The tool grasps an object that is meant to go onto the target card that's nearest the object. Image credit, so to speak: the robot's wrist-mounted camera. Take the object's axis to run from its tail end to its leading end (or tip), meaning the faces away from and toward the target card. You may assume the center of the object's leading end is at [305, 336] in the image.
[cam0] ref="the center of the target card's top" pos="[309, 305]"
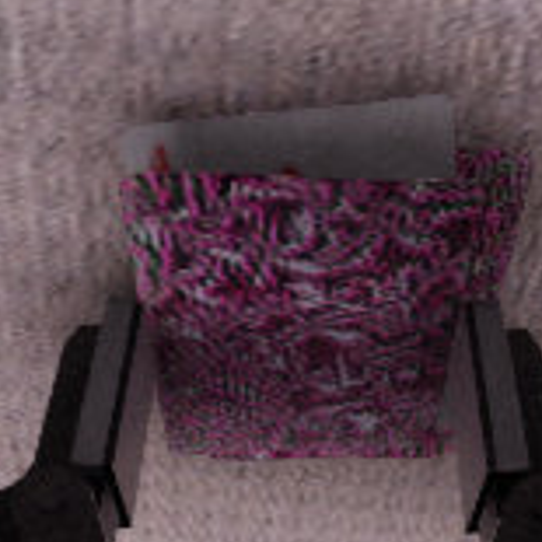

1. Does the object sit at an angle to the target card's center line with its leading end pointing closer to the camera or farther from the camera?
Closer
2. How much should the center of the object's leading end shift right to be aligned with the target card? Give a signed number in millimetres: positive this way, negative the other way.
+1
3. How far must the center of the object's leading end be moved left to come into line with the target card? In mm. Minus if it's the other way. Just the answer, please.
-1
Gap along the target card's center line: 9 mm
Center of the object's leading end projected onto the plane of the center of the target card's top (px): [304, 304]
